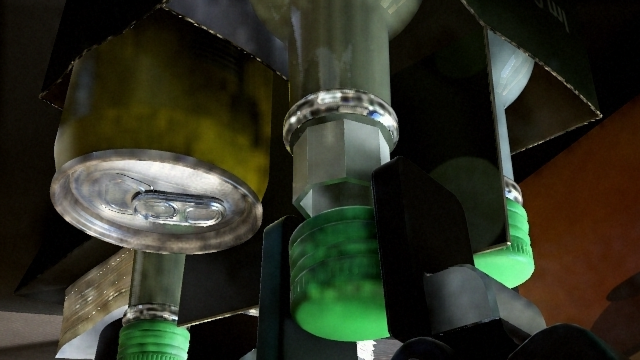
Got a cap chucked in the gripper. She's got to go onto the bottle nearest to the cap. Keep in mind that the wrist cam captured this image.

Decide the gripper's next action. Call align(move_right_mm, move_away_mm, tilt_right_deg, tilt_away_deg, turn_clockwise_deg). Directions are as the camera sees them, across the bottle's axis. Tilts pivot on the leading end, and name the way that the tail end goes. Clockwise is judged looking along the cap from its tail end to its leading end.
align(-1.7, -1.5, -1, 6, 0)

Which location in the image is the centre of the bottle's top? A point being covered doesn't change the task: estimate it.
(343, 203)

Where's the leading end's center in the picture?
(352, 238)

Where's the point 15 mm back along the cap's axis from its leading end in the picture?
(357, 305)

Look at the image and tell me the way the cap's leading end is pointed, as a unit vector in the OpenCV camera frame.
[-0.02, -0.79, 0.61]

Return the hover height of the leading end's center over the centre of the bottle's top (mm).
7 mm

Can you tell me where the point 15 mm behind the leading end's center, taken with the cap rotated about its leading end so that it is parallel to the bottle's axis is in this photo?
(355, 308)

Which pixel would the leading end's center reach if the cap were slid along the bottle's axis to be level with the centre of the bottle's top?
(351, 207)

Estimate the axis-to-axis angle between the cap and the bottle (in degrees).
6 deg
